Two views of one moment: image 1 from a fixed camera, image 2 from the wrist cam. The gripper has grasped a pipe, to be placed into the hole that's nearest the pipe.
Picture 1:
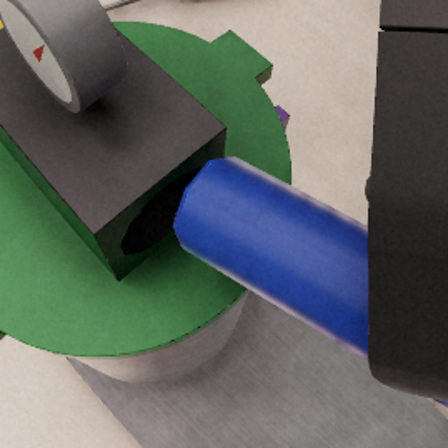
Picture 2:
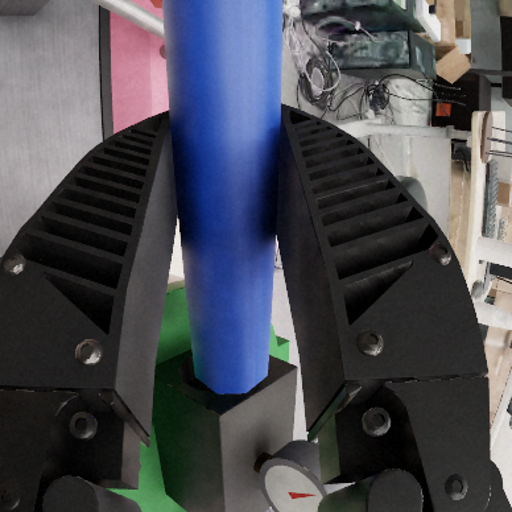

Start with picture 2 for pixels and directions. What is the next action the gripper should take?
Tilt the pipe's back end 16° farther from the camera, pivoting on its leading end. Shift the pipe 3.4 mm left and 11.6 mm farther from the camera. Then slide it straight in.
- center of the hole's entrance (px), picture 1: (167, 212)
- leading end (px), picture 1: (203, 199)
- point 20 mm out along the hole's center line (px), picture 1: (223, 270)
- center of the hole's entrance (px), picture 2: (221, 368)
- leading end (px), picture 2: (231, 368)
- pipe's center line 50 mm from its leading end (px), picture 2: (227, 224)
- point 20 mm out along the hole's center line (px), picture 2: (219, 315)
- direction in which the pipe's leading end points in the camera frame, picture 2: [0.02, 0.75, 0.66]
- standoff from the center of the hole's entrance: 6.9 mm
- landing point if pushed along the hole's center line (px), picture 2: (231, 386)
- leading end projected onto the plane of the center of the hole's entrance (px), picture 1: (182, 179)
